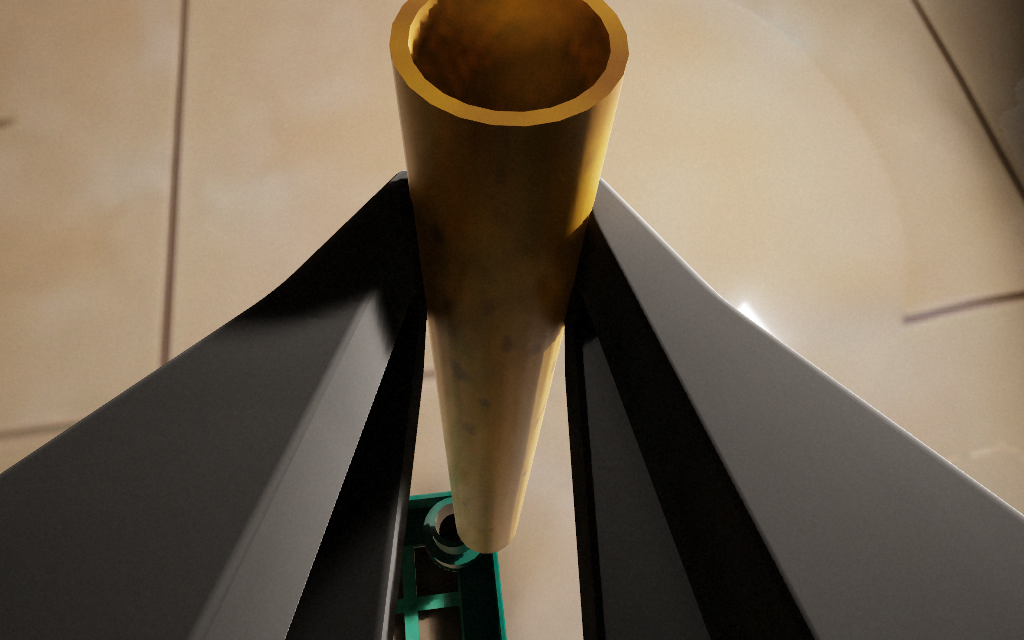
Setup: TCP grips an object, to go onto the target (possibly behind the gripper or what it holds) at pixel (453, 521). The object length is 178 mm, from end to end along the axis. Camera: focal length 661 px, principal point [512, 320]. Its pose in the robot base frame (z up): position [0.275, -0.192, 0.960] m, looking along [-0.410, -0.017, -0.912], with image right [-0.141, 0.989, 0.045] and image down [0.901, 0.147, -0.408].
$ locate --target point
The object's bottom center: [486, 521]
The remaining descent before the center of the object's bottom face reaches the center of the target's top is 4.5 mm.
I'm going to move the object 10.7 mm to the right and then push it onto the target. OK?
No. That move goes the wrong way. Tilt the object's rear end 5.1° toward the bottom of the picture, pivoting on its bottom. Move the object 10.7 mm to the left. Then slide it straight on.
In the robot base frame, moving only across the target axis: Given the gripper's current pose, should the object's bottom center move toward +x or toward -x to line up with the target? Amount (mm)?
1.2 mm +x
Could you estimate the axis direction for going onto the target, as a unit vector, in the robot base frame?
[0.00, 0.00, -1.00]
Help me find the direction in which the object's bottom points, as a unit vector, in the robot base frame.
[0.09, 0.01, -1.00]
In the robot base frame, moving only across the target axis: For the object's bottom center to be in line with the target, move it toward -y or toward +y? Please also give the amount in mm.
10.6 mm -y
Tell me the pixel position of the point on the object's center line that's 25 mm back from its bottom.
[487, 501]
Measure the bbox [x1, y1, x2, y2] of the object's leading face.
[455, 490, 517, 553]
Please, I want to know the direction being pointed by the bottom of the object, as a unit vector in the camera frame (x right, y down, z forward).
[-0.04, 0.49, 0.87]
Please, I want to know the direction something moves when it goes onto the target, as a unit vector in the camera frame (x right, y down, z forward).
[-0.05, 0.41, 0.91]
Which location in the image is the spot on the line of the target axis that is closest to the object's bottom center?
[453, 520]
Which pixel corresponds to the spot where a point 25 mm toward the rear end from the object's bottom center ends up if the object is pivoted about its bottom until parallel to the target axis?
[487, 509]
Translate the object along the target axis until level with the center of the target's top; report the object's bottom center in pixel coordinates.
[486, 523]
